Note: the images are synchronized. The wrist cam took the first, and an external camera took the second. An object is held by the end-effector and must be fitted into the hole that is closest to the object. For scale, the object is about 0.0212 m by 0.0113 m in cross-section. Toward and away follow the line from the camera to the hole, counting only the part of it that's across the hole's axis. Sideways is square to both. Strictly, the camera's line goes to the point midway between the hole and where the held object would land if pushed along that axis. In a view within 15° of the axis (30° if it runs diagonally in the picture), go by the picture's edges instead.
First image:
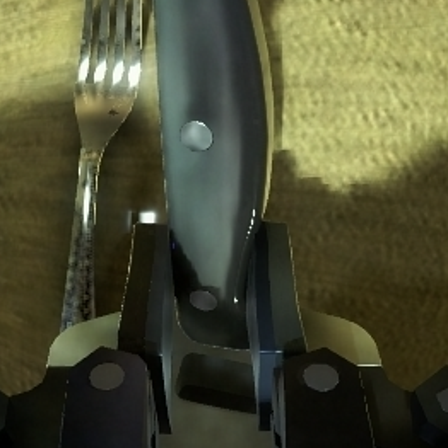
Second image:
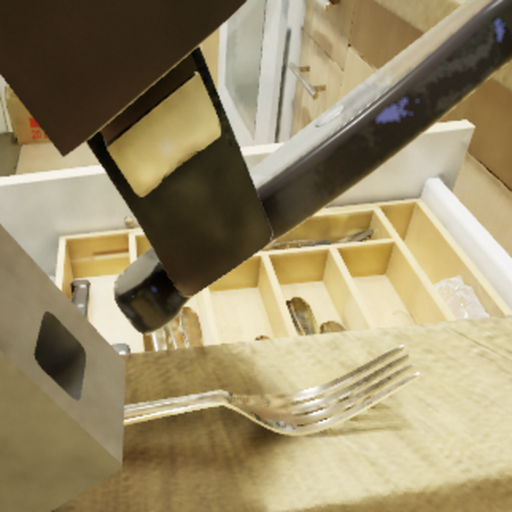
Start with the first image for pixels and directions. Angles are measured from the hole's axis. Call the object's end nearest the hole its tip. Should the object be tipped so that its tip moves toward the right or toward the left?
Its tip should move toward the left.
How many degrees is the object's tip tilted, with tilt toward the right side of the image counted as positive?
8°
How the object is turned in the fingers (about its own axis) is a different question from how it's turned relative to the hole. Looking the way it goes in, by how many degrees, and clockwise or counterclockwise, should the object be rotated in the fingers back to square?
It should be rotated 14° counterclockwise back to square.
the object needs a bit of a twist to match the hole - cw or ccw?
ccw
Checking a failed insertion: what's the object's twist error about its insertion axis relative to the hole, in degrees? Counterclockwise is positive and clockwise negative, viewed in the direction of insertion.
-2°
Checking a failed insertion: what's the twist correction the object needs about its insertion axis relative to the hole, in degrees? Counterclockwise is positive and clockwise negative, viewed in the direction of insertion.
2°
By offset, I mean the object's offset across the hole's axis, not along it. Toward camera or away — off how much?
2.0 mm away from the camera.
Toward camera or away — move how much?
2.0 mm toward the camera.
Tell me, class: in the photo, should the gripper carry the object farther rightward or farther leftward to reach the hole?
It should carry it farther rightward.
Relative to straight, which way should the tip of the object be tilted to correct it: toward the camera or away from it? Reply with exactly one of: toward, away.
away
